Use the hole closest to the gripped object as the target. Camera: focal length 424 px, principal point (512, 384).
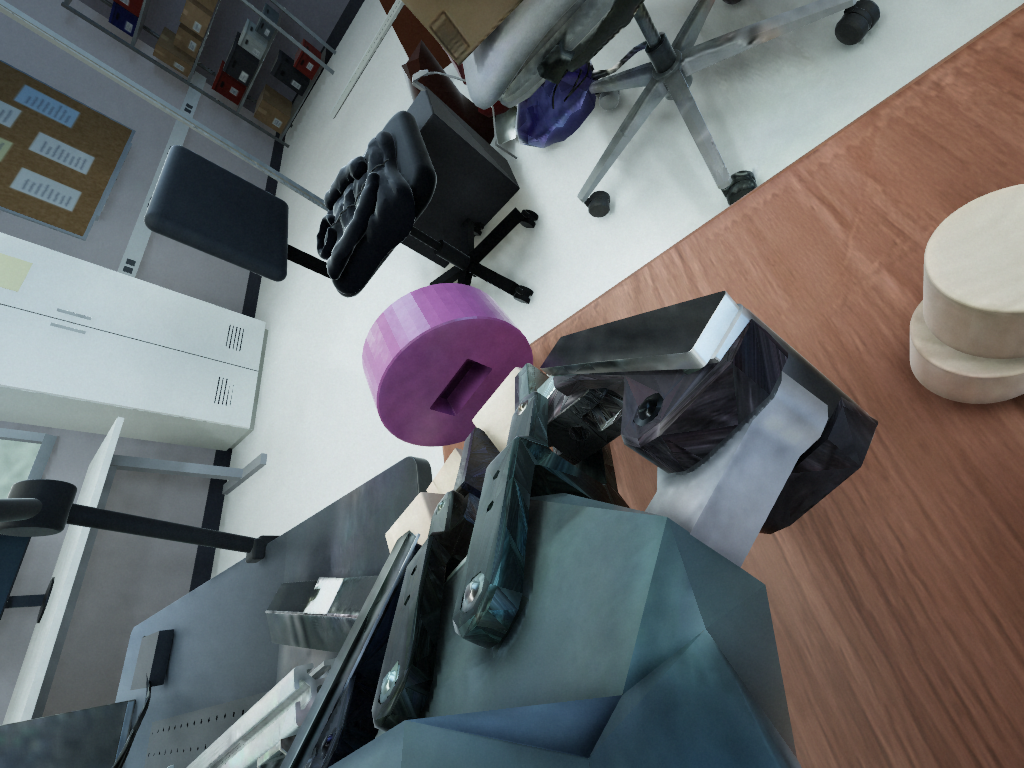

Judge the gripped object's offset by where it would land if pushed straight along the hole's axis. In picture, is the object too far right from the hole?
Yes
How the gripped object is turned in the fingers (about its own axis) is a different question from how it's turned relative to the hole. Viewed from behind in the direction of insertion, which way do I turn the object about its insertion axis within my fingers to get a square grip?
Anticlockwise
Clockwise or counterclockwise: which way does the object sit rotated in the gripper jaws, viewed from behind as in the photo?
Clockwise
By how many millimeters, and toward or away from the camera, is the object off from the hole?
12.8 mm toward the camera.
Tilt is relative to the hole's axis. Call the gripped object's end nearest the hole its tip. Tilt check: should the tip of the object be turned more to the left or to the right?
right
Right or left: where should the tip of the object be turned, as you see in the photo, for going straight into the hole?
right
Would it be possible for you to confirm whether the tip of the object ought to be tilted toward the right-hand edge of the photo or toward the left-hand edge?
It ought to be tilted toward the right-hand edge.
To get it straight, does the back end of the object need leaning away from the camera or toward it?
Toward the camera
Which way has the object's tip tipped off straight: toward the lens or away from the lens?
Toward the lens, by 13°.
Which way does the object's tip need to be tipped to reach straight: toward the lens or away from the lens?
Away from the lens, by 13°.
